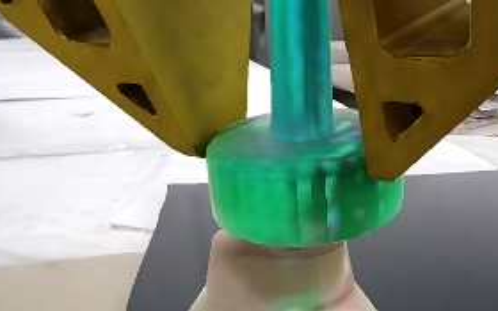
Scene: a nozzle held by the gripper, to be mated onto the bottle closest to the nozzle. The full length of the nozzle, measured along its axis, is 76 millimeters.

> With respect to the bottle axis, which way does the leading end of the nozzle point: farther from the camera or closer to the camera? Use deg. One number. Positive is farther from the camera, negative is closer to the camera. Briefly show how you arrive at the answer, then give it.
If it were straight, the nozzle would be seen about 73° from end-on
It's seen about 67° from end-on
Its top leans 73 - 67 = 6° closer to the camera, so its leading end points farther from the camera
So: 6
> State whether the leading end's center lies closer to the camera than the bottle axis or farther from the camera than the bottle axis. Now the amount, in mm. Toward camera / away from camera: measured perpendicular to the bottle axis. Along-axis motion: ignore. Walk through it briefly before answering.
Leading end at (307, 206), bottle at (278, 237)
Gap along the axis ≈ 6.9 mm
Pushed straight on, it lands at (307, 245)
Its miss has a component of 8.9 px closer to the camera
Scale that way ≈ 1.94 px/mm
Offset = 8.9 / 1.94 = 4.6 mm
So: 4.6 mm closer
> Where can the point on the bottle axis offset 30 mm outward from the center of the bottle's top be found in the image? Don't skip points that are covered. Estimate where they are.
(274, 56)
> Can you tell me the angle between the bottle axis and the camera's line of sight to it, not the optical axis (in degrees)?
70
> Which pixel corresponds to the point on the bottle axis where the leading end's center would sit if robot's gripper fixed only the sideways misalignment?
(278, 199)
